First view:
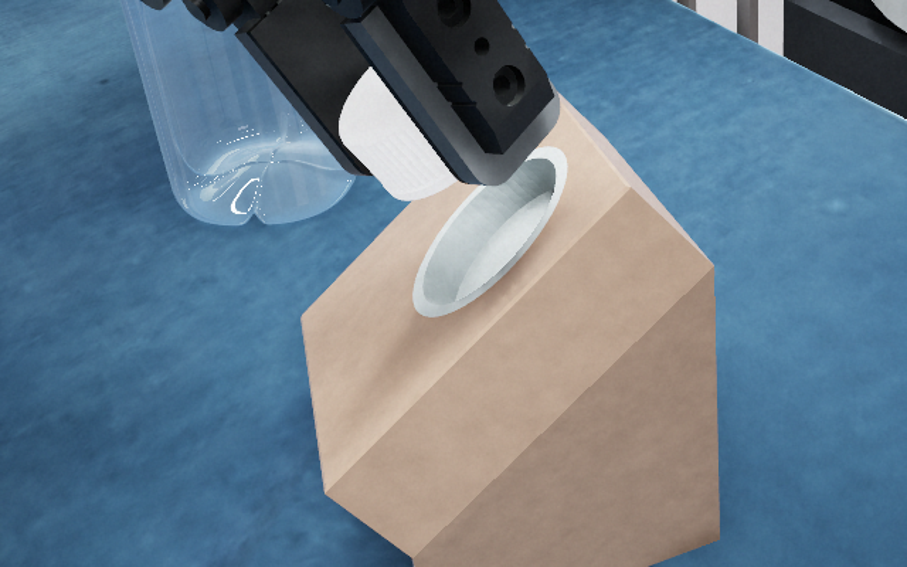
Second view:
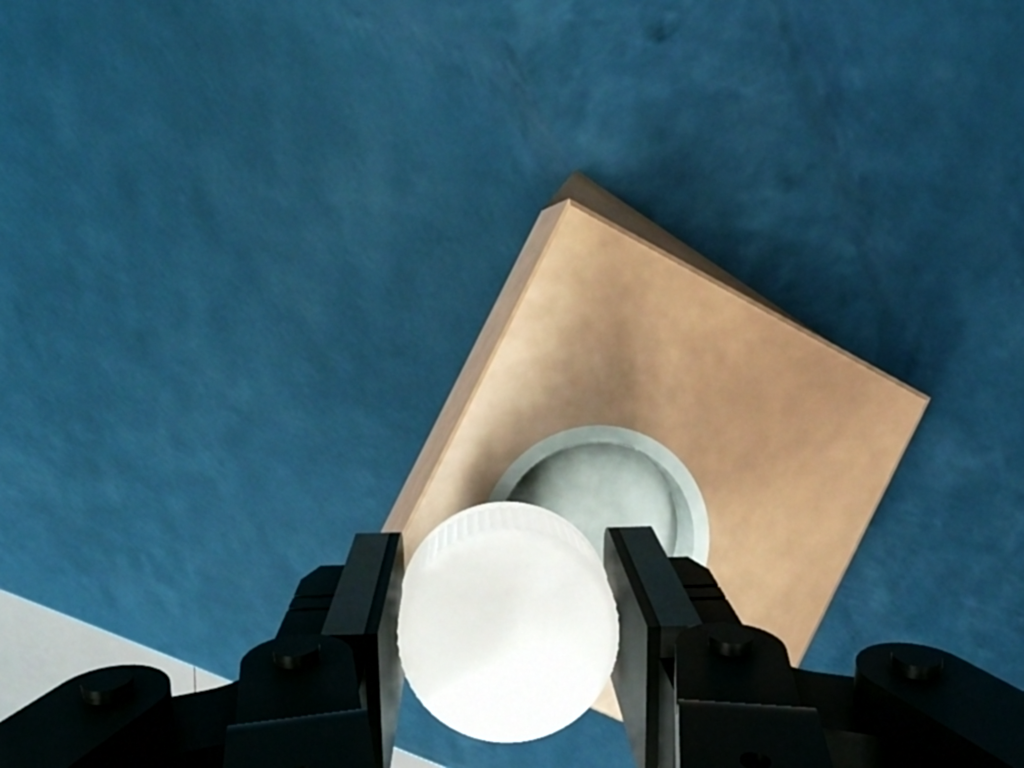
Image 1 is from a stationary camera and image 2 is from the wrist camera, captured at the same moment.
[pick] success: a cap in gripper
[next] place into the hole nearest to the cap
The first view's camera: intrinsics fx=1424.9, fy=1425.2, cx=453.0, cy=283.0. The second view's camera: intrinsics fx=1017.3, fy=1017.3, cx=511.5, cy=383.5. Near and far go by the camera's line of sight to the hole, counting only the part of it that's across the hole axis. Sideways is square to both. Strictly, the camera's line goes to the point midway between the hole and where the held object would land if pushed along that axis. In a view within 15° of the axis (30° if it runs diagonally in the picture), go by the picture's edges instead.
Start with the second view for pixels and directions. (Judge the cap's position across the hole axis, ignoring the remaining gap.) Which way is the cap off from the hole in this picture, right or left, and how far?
Left, 21.1 mm
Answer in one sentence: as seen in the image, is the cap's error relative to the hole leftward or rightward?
Its error is leftward.
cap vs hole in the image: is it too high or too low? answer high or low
low
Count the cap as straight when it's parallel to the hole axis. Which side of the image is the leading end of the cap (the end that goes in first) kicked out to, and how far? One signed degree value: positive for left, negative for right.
-8°
